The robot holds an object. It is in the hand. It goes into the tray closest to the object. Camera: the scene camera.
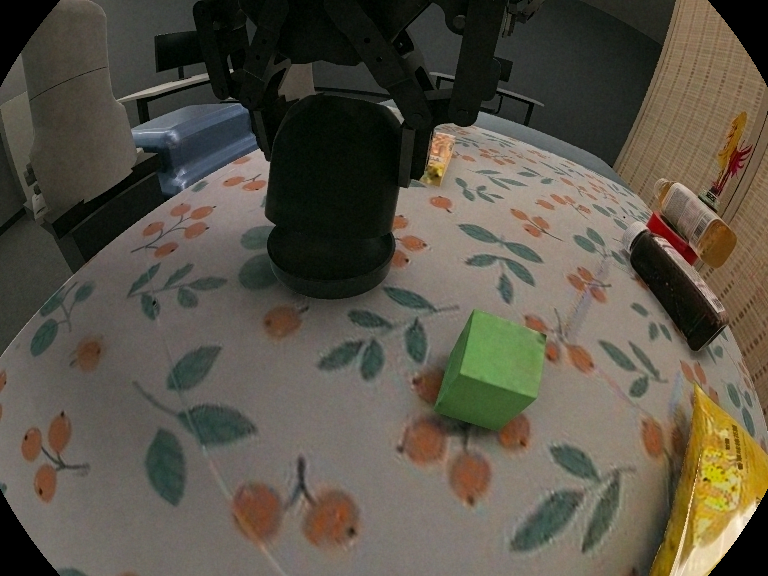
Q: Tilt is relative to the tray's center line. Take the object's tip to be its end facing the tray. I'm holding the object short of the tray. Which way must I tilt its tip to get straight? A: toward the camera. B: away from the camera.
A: B

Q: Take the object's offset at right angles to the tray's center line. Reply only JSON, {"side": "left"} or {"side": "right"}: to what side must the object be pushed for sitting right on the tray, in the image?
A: {"side": "right"}

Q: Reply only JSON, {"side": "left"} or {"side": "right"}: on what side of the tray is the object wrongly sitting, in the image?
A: {"side": "left"}

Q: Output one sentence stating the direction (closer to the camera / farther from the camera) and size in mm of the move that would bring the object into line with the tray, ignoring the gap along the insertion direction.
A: Move it 4.2 mm farther from the camera.

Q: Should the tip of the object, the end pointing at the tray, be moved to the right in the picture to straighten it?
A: Yes

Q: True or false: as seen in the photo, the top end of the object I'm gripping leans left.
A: False

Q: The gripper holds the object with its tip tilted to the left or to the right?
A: The tip is tilted to the left.
